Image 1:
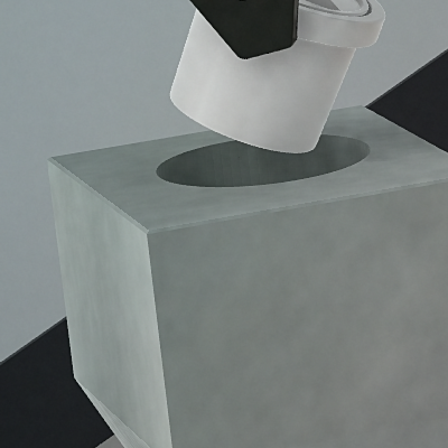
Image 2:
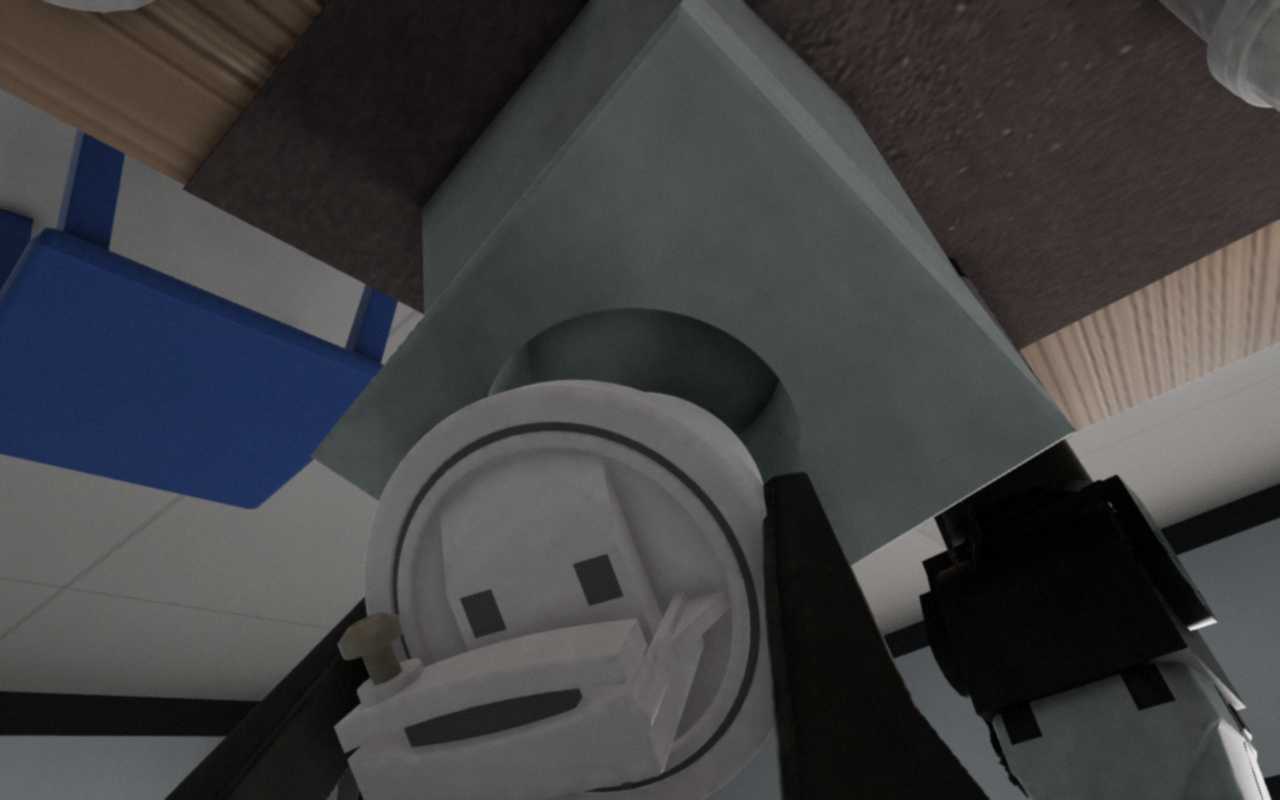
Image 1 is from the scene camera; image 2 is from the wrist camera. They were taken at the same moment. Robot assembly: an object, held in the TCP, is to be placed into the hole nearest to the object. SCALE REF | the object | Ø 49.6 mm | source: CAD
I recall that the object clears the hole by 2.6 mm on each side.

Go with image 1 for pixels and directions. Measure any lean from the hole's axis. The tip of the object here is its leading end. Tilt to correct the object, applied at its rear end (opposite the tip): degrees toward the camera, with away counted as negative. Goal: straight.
-5°

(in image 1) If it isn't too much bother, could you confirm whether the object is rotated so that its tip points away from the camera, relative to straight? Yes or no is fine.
Yes

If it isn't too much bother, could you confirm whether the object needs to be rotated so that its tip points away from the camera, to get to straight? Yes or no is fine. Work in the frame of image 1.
No

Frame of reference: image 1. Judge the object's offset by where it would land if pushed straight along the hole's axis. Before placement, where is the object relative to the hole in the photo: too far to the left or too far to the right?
It's too far to the left.

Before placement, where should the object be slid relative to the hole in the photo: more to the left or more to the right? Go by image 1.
It should be slid more to the right.

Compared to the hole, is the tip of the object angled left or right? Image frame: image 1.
Left.

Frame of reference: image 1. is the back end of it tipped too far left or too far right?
right

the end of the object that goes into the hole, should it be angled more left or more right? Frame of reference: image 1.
right
